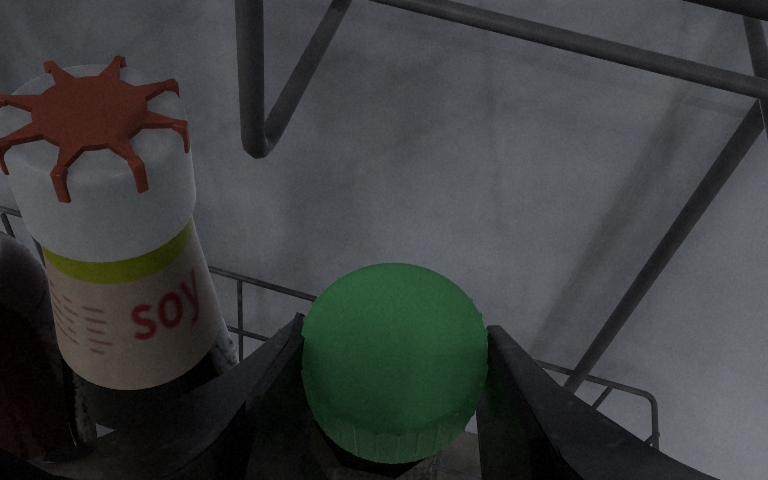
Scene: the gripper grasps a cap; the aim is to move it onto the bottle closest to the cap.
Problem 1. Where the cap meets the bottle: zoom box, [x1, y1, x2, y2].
[300, 240, 540, 480]
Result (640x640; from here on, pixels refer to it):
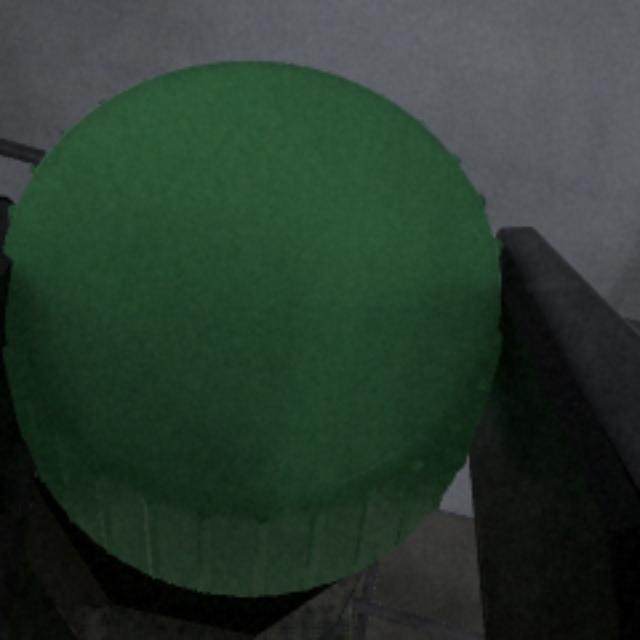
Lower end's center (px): [246, 366]
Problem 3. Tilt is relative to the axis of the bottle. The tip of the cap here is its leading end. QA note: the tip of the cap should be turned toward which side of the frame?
Left
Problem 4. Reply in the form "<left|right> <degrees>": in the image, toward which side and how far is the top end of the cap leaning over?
left 6
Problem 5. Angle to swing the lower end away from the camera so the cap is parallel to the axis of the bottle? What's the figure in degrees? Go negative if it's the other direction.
-6
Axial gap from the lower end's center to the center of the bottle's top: 18.0 mm
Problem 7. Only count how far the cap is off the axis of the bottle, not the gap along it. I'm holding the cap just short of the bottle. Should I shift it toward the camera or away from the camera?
I should shift it away from the camera.
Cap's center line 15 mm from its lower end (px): [250, 278]
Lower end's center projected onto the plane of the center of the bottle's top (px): [217, 467]
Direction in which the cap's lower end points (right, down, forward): [-0.01, 0.59, 0.81]
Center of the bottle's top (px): [216, 458]
